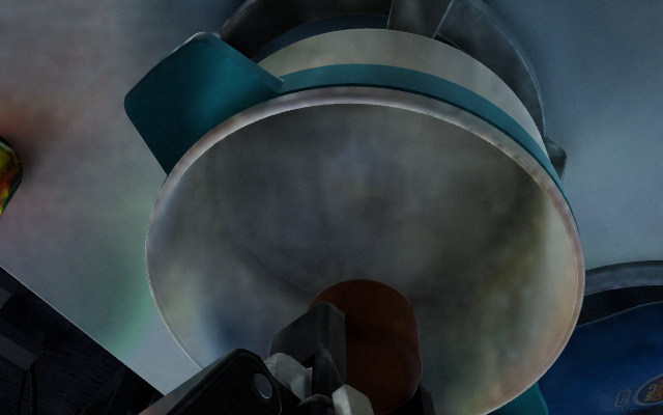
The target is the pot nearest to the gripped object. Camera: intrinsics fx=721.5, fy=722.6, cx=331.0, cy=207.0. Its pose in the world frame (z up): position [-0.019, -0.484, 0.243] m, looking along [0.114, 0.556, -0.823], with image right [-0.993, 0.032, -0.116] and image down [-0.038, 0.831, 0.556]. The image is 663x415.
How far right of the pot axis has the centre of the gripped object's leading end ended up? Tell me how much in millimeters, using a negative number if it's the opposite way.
1.5

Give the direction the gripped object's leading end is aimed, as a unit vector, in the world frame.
[0.07, 0.05, -1.00]

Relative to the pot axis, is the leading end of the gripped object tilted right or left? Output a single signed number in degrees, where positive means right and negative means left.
-4

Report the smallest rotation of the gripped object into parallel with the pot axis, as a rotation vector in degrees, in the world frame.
[-3, 4, 0]

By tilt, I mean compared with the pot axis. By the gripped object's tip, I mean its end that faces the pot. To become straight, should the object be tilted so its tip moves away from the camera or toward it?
It should be tilted so its tip moves toward the camera.

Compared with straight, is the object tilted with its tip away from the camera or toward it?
It's tilted with its tip away from the camera.

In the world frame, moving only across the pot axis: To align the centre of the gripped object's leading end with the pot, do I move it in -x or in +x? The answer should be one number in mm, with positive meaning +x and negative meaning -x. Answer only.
1.5

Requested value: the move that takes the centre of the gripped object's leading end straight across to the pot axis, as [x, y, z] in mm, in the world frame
[1.5, 0.0, 0.0]
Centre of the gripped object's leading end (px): (360, 318)
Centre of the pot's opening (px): (358, 294)
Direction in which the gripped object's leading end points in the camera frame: [0.04, -0.51, 0.86]
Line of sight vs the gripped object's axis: 40°
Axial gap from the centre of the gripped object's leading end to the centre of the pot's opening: 9.8 mm
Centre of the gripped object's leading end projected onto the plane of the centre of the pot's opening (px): (363, 294)
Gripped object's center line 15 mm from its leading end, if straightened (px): (355, 358)
